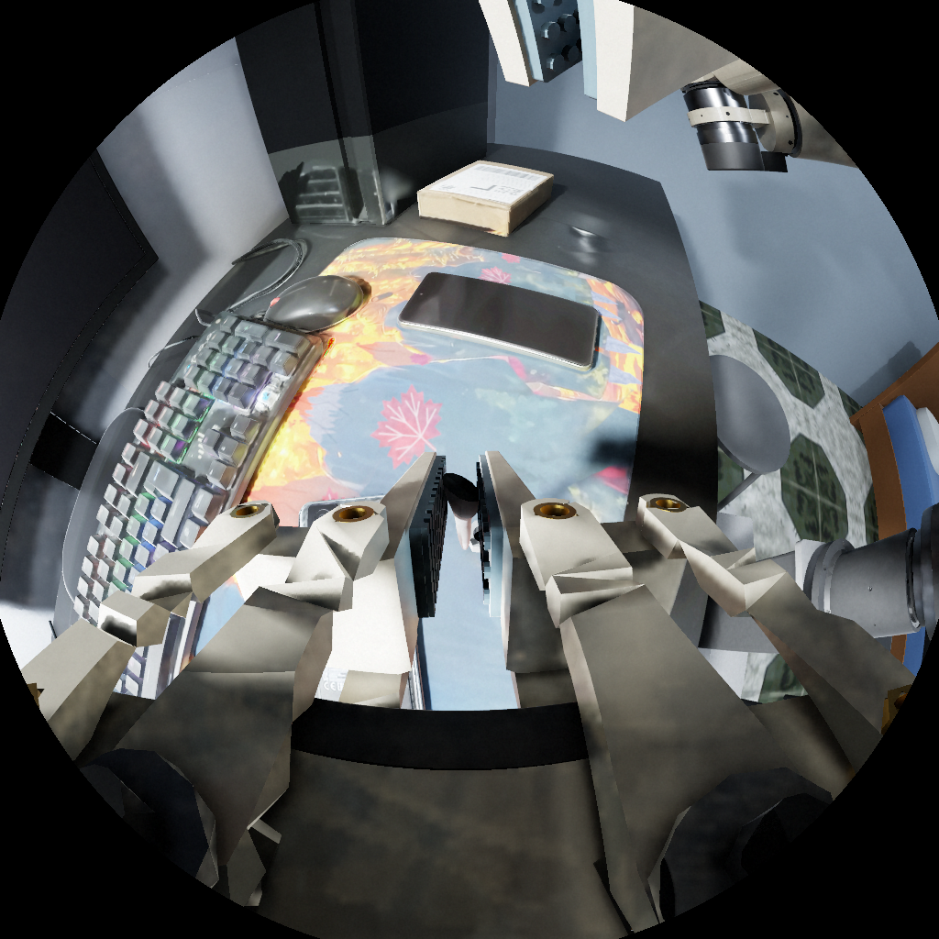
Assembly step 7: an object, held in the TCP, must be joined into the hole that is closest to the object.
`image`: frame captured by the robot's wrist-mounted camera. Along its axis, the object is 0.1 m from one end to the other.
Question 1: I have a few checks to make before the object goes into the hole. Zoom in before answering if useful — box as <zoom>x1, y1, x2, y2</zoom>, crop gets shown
<zoom>400, 490, 500, 590</zoom>
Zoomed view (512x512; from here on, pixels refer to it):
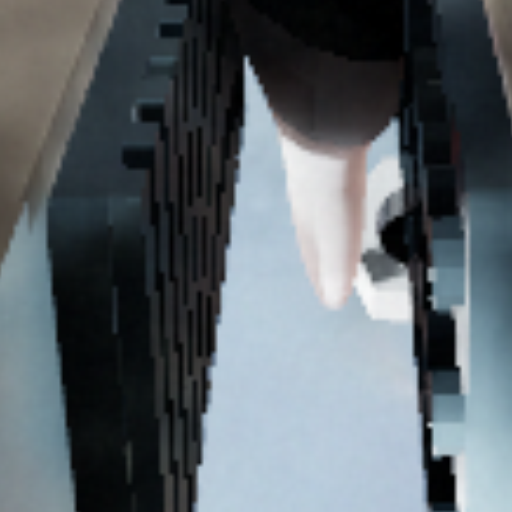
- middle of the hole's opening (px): (418, 225)
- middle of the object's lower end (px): (334, 291)
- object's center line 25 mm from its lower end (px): (331, 250)
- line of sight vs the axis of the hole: 11 deg
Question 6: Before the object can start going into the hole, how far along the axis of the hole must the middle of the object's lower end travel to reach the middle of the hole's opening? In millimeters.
Hard to tell when looking along the axis: probably 0 to 5 mm. A side view would help.
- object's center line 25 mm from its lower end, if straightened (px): (329, 248)
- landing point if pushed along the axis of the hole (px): (334, 292)
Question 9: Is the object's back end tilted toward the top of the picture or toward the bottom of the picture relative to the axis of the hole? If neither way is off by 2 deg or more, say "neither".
neither
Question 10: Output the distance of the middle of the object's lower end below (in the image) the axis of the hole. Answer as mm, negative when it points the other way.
7
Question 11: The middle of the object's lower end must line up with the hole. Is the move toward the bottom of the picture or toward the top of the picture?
up
